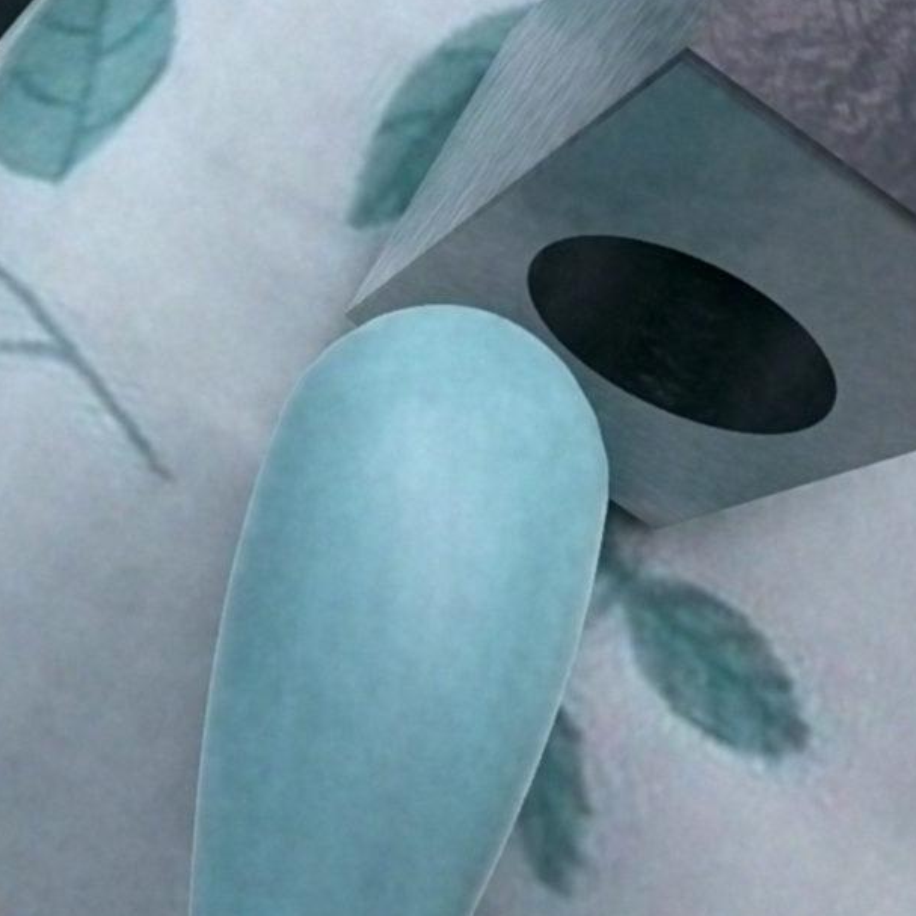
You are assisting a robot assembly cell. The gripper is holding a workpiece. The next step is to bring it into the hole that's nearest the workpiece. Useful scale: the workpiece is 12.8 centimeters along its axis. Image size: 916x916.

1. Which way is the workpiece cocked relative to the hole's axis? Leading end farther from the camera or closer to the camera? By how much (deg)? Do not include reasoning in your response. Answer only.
closer, 4 deg
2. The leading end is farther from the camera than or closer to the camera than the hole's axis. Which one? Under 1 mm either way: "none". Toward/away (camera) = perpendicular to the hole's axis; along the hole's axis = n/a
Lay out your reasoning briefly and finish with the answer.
Leading end at [480, 321], hole at [676, 339]
Gap along the axis ≈ 9.4 mm
Pushed straight in, it lands at [520, 247]
Its miss has a component of 12.3 px closer to the camera
Scale that way ≈ 4.85 px/mm
Offset = 12.3 / 4.85 = 2.5 mm
Answer: closer
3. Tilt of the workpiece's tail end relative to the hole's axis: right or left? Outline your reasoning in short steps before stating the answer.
Leading end at [480, 321]
50 mm back along its center line: [334, 854]
If it were straight, that would be at [225, 801]
The difference has a component of 120.4 px right
At about 12.15 px/mm, that's 120.4 / 12.15 = 9.9 mm
Its tail end leans asin(9.9 / 50) = 11° that way, so its leading end points left
Answer: right
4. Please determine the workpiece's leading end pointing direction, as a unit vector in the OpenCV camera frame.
[0.27, -0.84, 0.47]
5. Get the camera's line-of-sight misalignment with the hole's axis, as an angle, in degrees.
61 deg
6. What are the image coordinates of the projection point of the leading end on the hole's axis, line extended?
[642, 415]
